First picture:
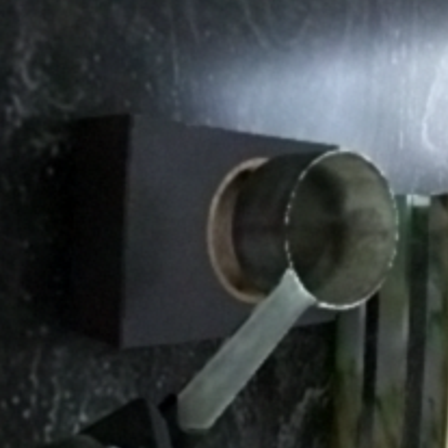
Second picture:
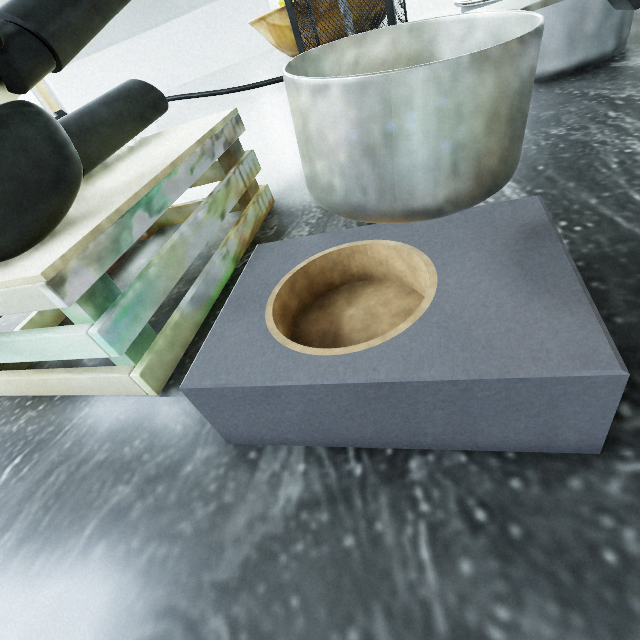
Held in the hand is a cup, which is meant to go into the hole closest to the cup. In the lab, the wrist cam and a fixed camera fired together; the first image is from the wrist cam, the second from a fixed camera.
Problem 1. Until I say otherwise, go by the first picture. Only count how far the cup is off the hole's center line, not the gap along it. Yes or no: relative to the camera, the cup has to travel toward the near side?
No
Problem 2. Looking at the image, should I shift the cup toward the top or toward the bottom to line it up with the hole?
Shift it toward the bottom of the image.
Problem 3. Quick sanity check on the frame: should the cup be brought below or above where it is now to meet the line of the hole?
Below
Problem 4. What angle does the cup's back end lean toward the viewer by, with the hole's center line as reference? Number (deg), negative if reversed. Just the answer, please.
6.8
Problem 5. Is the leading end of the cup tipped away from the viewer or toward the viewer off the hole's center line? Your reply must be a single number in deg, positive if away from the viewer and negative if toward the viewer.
6.8
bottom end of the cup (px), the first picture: (286, 227)
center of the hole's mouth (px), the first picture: (263, 231)
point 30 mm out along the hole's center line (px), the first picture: (332, 234)
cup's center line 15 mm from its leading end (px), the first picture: (322, 228)
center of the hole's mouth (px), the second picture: (346, 289)
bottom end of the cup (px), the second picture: (405, 178)
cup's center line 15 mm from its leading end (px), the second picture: (403, 99)
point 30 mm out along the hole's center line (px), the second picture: (315, 191)
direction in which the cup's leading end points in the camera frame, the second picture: [0.18, 0.72, 0.68]
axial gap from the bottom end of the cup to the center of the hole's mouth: 29.7 mm
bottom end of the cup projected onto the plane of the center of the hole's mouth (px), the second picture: (422, 285)
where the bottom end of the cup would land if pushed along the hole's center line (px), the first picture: (216, 222)
